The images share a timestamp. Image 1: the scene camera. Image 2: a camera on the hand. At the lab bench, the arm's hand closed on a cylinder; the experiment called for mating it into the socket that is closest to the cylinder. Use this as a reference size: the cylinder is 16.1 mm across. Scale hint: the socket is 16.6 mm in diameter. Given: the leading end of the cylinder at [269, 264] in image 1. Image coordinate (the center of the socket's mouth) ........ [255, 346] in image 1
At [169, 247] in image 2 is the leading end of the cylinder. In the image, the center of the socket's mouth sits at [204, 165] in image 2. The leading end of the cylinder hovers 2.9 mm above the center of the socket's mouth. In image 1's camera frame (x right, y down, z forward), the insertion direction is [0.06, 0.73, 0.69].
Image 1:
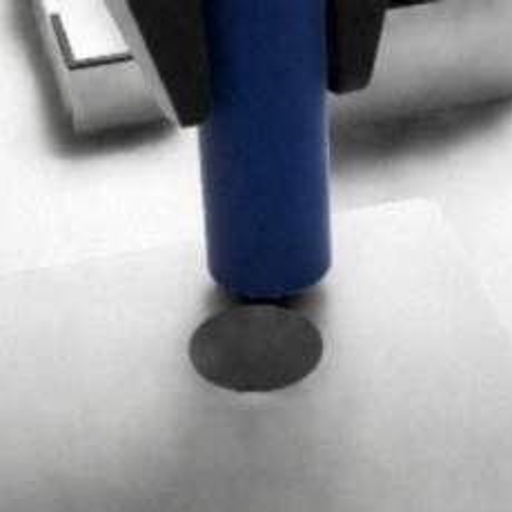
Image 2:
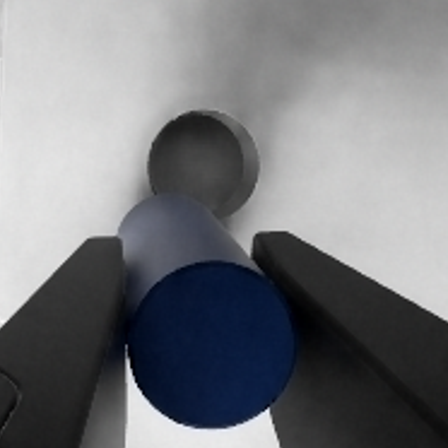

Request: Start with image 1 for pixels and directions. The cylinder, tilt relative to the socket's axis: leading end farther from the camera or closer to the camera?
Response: Closer
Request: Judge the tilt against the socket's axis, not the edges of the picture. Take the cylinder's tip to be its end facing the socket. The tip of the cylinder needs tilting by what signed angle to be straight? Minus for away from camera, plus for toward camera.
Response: -4°
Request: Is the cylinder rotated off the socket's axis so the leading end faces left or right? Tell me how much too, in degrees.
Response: Right, 1°
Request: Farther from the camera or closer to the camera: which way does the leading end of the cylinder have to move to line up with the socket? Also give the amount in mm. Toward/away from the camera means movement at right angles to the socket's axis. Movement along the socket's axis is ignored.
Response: Closer, 13.1 mm
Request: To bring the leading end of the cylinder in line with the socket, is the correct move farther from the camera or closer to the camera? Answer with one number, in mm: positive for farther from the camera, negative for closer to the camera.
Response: -13.1
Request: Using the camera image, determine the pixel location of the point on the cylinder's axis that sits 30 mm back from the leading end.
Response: [258, 55]
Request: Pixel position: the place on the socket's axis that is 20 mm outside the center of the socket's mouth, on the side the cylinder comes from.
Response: [250, 218]
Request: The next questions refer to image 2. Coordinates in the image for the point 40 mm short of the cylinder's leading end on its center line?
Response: [201, 320]
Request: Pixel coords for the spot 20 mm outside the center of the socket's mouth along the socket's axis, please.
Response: [223, 168]
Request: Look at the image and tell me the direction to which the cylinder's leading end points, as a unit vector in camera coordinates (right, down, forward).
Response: [-0.06, -0.05, 1.00]
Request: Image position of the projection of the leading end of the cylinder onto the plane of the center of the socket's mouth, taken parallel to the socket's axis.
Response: [167, 245]
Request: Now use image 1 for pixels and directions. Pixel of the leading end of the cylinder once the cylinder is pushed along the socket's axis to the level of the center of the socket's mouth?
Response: [270, 281]
